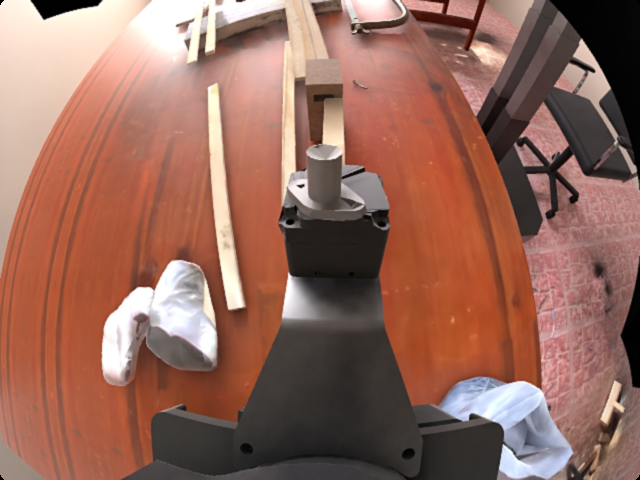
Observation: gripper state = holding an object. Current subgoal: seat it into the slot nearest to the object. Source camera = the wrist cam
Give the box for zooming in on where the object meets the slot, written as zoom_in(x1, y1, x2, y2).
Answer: zoom_in(290, 60, 390, 160)
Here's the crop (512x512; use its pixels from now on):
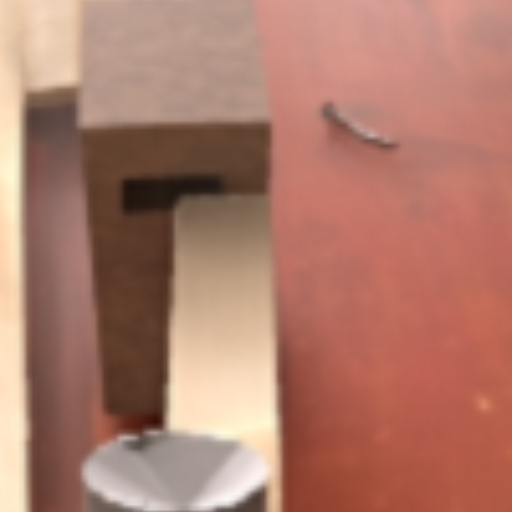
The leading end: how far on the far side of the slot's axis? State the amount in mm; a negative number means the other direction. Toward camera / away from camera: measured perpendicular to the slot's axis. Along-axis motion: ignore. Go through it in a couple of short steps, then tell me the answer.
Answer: Leading end at (224, 205), slot at (172, 194)
Gap along the axis ≈ 0.3 mm
Pushed straight in, it lands at (223, 204)
Its miss has a component of 13.9 px further from the camera
Scale that way ≈ 4.17 px/mm
Offset = 13.9 / 4.17 = 3.3 mm
Answer: 3.3
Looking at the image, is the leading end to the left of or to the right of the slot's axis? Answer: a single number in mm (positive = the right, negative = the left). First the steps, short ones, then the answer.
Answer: Leading end at (224, 205), slot at (172, 194)
Gap along the axis ≈ 0.3 mm
Pushed straight in, it lands at (223, 204)
Its miss has a component of 50.1 px to the right
Scale that way ≈ 5.71 px/mm
Offset = 50.1 / 5.71 = 8.8 mm
Answer: 8.8
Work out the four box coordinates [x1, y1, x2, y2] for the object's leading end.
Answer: [176, 192, 270, 219]
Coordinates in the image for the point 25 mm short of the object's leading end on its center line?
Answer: (223, 301)
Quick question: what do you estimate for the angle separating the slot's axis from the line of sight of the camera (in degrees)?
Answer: 40
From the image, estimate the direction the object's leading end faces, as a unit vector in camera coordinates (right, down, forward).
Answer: [0.03, -0.94, 0.34]
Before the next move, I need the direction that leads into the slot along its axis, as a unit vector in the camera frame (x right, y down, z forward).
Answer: [-0.03, -0.94, 0.35]
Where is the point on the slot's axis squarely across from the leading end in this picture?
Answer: (172, 195)
